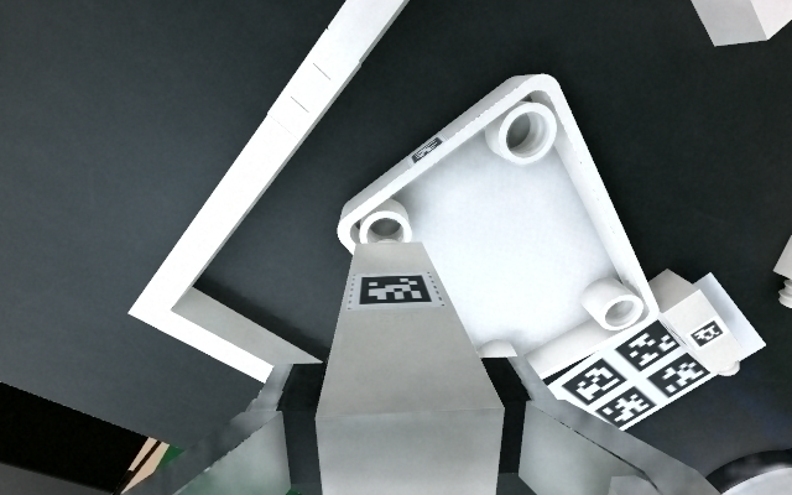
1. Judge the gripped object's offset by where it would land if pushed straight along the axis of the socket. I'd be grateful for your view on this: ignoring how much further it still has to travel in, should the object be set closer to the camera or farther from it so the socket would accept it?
farther

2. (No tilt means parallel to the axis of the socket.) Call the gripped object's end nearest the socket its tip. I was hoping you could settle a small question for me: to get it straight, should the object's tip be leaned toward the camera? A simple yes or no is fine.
Yes

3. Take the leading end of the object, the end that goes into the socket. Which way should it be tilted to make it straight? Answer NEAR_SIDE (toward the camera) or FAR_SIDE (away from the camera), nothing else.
NEAR_SIDE

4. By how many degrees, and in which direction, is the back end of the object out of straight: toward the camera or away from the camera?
10°, toward the camera
